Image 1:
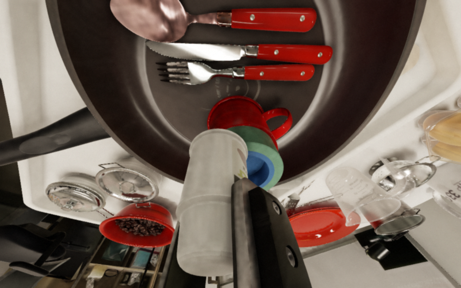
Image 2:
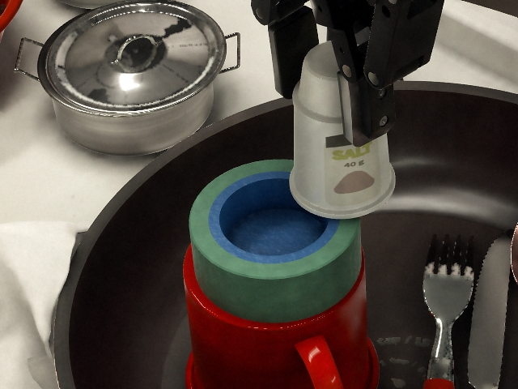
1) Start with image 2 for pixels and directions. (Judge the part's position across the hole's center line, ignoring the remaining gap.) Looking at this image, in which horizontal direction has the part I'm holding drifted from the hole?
To the right.

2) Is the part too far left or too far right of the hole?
right

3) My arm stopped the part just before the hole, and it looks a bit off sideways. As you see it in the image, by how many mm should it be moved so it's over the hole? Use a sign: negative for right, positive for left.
+30.6 mm

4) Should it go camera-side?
Yes.

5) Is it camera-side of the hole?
No.
